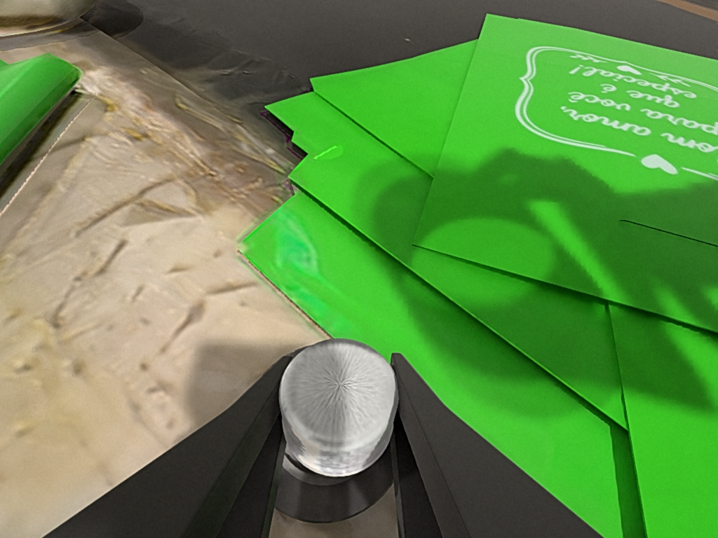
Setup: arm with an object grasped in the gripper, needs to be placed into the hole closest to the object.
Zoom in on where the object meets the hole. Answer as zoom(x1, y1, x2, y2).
zoom(200, 298, 440, 538)
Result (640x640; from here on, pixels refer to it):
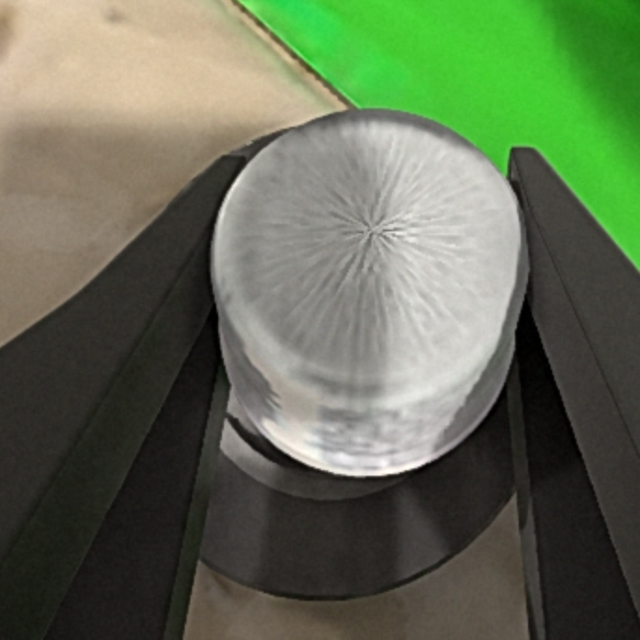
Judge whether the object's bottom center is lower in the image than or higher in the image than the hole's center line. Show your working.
Bottom at (369, 315), hole at (336, 327)
Gap along the axis ≈ 18.5 mm
Pushed straight in, it lands at (366, 351)
Its miss has a component of 23.5 px down in the image
Scale that way ≈ 8.56 px/mm
Offset = 23.5 / 8.56 = 2.7 mm
Answer: Lower
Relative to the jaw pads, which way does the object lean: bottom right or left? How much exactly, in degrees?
1 degree left
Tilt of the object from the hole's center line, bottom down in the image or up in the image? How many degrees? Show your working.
Bottom at (369, 315)
10 mm back along its center line: (370, 270)
If it were straight, that would be at (371, 290)
The difference has a component of 21.0 px up in the image
At about 10.3 px/mm, that's 21.0 / 10.3 = 2.0 mm
Its top leans asin(2.0 / 10) = 12° that way, so its bottom points down in the image
Answer: 12 degrees down
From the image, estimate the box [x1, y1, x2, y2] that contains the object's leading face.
[221, 187, 514, 476]
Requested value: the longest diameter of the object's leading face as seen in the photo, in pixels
294
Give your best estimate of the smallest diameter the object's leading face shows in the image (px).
287
